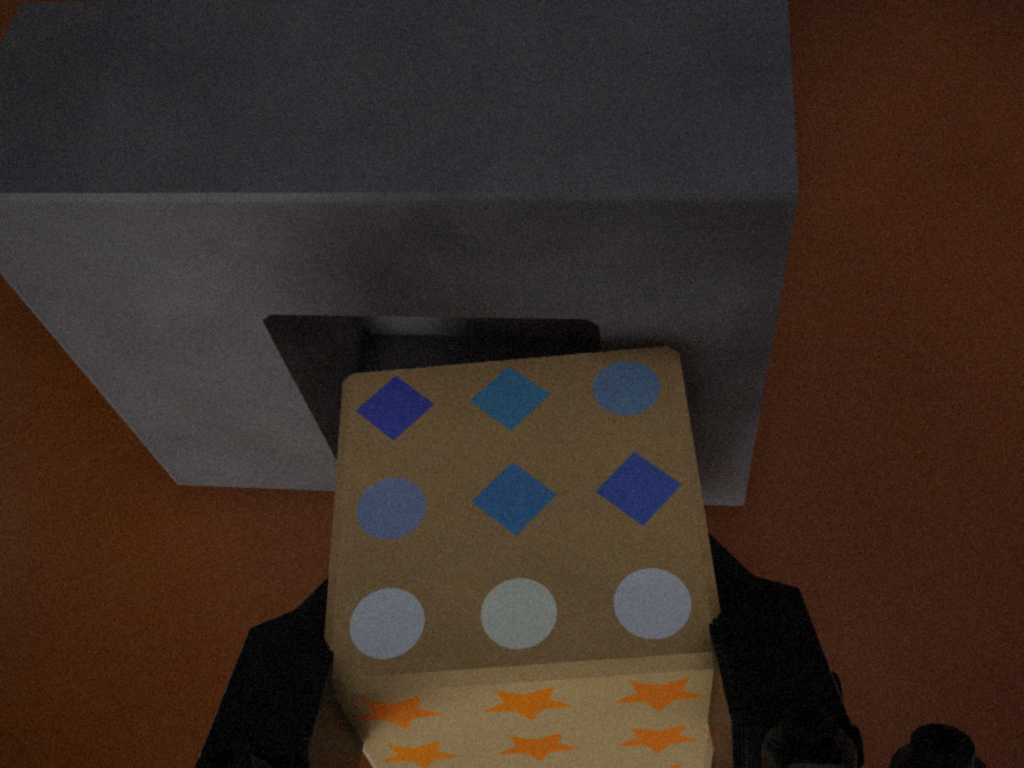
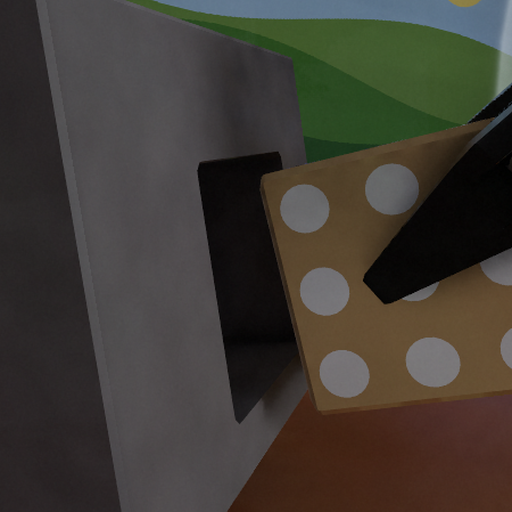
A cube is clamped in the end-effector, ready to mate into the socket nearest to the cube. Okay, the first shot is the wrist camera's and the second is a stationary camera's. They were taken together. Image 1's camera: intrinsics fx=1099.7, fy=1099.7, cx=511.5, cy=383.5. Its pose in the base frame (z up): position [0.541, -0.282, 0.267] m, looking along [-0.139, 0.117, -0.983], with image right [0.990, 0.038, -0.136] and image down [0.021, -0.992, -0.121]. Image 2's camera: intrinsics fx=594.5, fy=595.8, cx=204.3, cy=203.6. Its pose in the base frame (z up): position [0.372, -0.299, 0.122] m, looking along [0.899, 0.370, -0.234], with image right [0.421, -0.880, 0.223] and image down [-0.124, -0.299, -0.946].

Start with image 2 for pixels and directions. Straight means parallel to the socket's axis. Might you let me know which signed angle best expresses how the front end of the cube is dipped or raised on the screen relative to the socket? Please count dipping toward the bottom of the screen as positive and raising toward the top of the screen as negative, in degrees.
+7°
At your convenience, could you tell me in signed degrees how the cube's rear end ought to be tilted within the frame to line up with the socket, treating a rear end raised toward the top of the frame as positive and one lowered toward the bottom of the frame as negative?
-7°
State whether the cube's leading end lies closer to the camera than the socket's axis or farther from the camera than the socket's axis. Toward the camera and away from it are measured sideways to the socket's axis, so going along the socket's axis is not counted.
Farther
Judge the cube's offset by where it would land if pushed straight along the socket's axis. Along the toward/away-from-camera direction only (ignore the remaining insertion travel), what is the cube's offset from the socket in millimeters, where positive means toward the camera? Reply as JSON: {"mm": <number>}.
{"mm": -13}
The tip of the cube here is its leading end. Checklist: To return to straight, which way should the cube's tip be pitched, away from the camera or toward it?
The tip should be pitched 7° away from the camera.
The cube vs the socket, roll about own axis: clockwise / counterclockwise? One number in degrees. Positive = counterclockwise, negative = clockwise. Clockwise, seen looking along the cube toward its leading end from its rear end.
0
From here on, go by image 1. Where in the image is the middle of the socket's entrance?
(451, 403)
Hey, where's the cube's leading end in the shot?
(523, 445)
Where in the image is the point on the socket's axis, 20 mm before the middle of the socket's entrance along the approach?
(437, 507)
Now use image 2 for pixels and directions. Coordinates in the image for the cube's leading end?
(301, 273)
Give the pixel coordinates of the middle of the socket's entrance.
(261, 267)
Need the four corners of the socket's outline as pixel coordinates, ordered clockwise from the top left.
(195, 162), (280, 150), (307, 340), (236, 428)
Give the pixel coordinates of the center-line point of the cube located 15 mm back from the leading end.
(360, 262)
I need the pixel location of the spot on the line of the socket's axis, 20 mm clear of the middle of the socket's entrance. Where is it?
(345, 261)
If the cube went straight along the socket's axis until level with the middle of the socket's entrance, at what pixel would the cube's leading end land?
(280, 274)
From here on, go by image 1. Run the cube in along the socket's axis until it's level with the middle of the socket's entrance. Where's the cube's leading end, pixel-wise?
(525, 417)
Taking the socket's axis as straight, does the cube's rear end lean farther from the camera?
No
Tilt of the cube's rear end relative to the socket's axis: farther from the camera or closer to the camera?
Closer
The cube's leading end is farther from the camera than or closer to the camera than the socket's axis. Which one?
Farther
